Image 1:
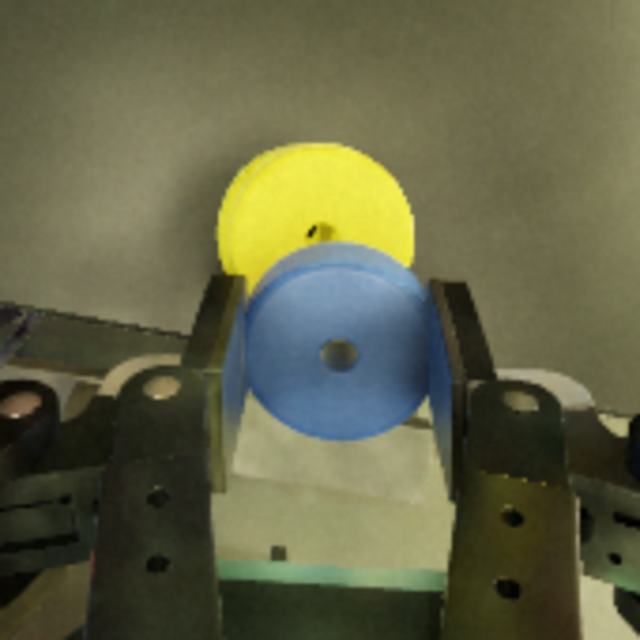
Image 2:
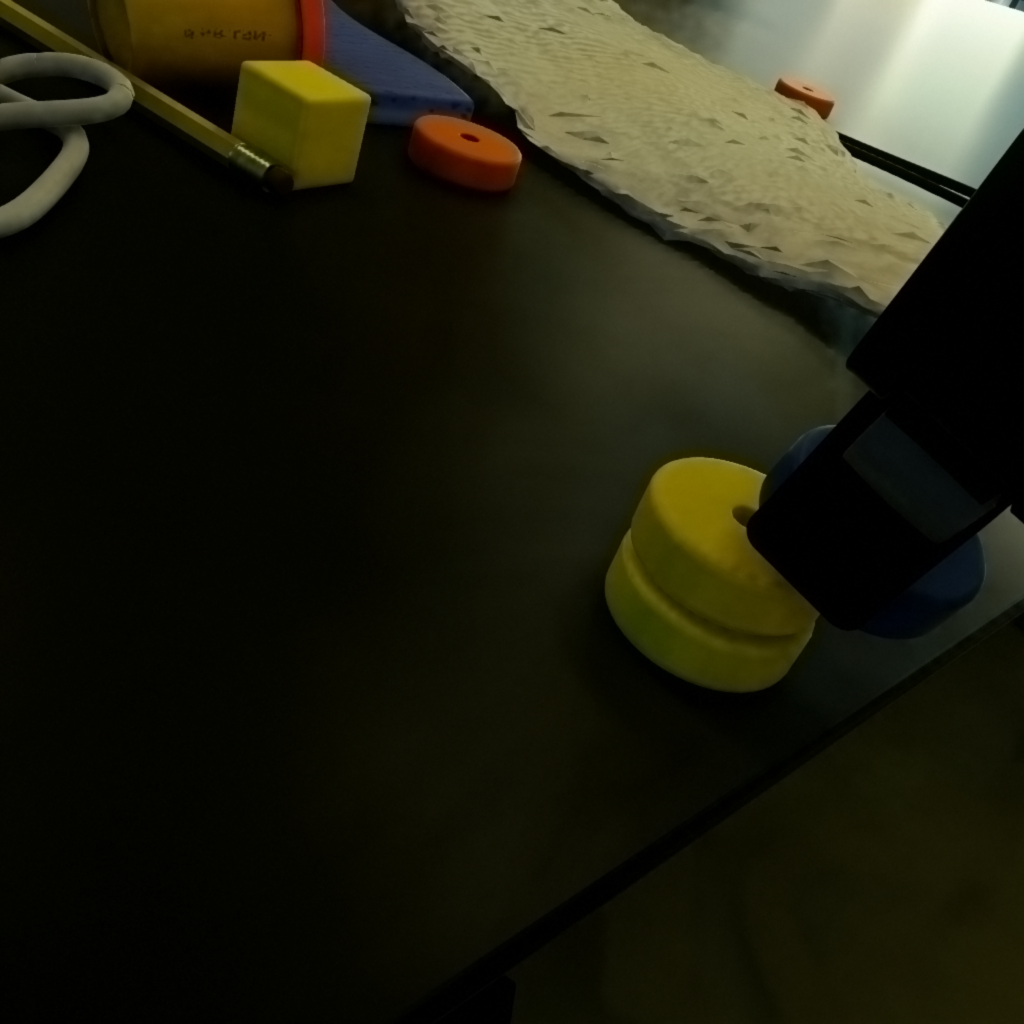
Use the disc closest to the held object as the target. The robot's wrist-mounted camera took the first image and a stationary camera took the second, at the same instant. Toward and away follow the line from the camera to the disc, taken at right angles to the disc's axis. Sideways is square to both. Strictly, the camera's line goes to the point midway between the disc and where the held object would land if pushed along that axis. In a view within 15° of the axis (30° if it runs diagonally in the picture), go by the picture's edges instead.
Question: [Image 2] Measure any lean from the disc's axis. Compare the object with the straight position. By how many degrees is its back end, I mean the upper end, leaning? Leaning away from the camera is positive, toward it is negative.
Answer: -7°

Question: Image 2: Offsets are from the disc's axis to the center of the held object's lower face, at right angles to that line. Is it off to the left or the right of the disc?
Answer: right

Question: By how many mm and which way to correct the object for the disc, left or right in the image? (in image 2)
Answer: 16 mm left

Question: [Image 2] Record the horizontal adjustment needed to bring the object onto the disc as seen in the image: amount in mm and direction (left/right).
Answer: 16 mm left

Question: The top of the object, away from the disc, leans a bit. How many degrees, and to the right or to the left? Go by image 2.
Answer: 11° to the right

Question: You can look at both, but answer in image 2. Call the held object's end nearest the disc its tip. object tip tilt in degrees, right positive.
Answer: -11

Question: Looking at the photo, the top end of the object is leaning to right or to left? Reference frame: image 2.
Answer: right
